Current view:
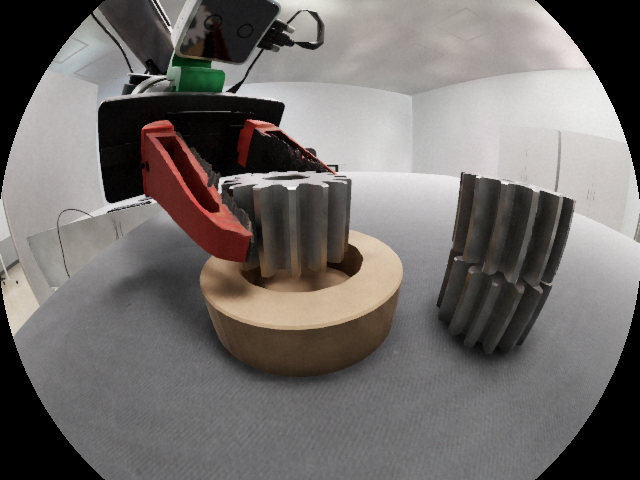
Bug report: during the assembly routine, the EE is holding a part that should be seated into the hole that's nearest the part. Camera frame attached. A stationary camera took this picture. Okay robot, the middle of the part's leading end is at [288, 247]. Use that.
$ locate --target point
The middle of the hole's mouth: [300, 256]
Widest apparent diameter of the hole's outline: 125 px
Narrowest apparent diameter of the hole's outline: 57 px
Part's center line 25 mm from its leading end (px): [286, 177]
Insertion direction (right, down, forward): [0.02, 0.93, 0.37]
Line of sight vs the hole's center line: 64 degrees
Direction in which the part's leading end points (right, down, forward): [-0.01, 0.92, 0.39]
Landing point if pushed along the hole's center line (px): [289, 254]
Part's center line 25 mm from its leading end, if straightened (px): [284, 177]
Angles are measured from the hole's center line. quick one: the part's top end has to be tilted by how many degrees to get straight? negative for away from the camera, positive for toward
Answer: -2°
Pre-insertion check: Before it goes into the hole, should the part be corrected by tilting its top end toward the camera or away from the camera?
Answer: Its top end should be tilted 2° away from the camera.
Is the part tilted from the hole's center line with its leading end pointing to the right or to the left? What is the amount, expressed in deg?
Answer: Left, 1 degree
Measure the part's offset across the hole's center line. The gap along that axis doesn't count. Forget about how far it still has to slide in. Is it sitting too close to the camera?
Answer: No
